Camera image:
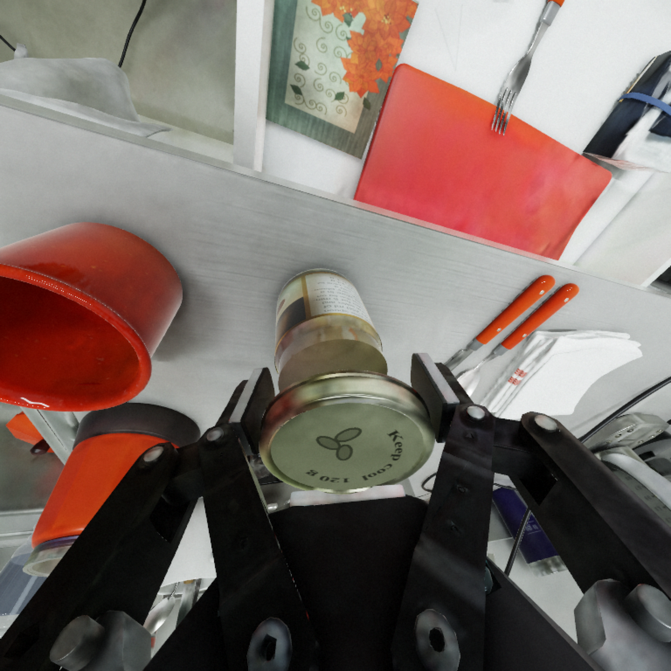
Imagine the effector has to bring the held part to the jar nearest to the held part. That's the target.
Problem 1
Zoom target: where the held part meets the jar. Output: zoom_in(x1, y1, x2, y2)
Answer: zoom_in(200, 220, 510, 530)
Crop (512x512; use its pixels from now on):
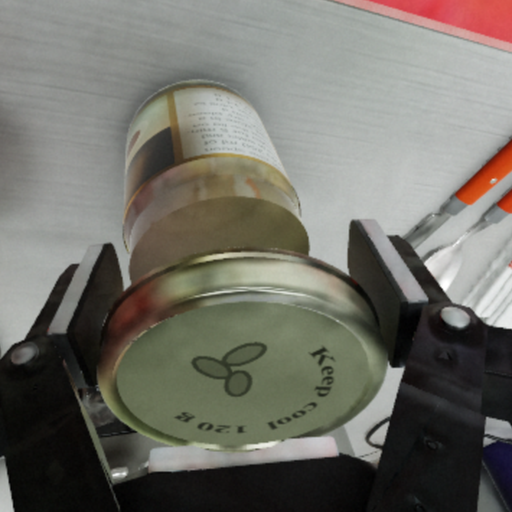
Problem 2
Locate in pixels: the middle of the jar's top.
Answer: (221, 266)
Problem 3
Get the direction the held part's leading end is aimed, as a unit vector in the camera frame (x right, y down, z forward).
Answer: [-0.03, -0.55, 0.83]
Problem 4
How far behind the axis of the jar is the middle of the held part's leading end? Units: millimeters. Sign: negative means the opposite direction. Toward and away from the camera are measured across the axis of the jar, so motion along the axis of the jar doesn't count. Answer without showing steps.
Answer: -11.8
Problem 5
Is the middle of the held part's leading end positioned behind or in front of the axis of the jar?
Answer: In front
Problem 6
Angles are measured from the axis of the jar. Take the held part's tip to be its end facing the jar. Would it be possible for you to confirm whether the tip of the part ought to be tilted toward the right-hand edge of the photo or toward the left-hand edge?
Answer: It ought to be tilted toward the left-hand edge.
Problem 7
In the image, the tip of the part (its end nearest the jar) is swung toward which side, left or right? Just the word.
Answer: right
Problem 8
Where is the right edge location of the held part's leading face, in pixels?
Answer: (377, 331)
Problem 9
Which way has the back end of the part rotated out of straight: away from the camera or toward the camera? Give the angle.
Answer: Toward the camera, 6°
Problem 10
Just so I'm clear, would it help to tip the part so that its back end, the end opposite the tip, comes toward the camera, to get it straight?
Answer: No
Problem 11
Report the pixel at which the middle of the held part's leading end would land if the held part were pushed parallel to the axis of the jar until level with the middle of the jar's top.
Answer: (218, 245)
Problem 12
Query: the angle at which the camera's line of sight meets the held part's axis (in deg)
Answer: 55 degrees
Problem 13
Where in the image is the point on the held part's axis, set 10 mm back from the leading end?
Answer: (243, 383)
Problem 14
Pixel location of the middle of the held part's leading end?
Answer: (240, 348)
